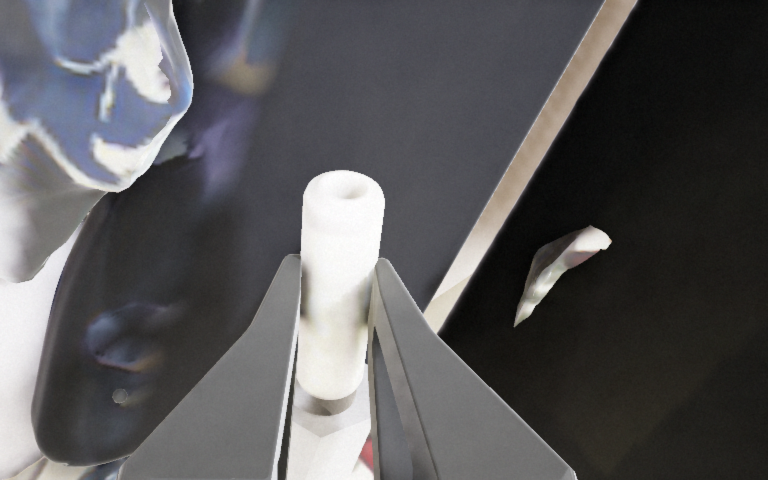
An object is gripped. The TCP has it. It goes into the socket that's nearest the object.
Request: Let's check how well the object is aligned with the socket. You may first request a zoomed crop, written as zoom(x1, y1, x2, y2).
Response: zoom(180, 180, 480, 480)
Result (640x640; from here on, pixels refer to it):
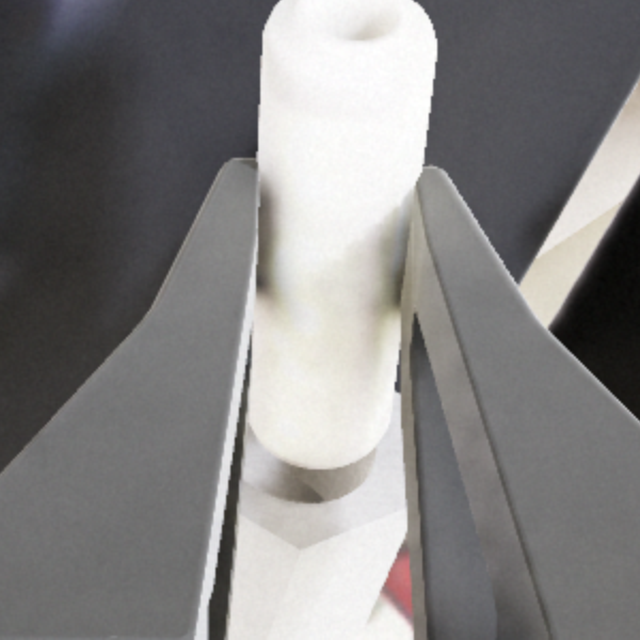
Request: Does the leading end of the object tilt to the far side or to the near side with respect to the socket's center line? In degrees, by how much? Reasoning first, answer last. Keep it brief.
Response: If it were straight, the object would be seen about 42° from end-on
It's seen about 40° from end-on
Its rear end leans 42 - 40 = 2° to the near side, so its leading end points to the far side
Answer: far side, 2°
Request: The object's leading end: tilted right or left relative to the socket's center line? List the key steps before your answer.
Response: Leading end at [317, 424]
50 mm back along its center line: [346, 81]
If it were straight, that would be at [438, 94]
The difference has a component of 90.4 px left
At about 10.47 px/mm, that's 90.4 / 10.47 = 8.6 mm
Its rear end leans asin(8.6 / 50) = 10° that way, so its leading end points right
Answer: right
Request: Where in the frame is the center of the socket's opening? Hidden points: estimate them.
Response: [297, 436]
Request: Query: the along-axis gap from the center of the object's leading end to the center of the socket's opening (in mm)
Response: 2.5 mm
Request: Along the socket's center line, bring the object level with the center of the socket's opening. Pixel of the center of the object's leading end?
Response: [312, 438]
